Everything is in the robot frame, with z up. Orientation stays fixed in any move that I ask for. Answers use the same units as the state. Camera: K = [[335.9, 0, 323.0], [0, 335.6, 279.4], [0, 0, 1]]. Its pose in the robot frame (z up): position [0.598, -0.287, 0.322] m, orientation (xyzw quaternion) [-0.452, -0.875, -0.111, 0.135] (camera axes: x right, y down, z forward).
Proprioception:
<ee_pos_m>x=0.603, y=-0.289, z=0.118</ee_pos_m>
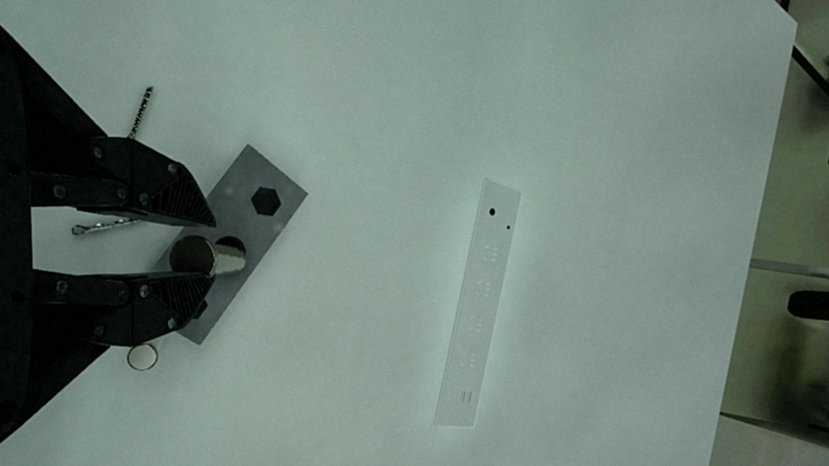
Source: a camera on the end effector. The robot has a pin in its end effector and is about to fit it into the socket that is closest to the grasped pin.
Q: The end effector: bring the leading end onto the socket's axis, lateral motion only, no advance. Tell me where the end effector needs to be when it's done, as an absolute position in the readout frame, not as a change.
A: x=0.599, y=-0.294, z=0.118
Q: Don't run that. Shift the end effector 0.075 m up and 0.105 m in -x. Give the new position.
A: x=0.498, y=-0.289, z=0.193
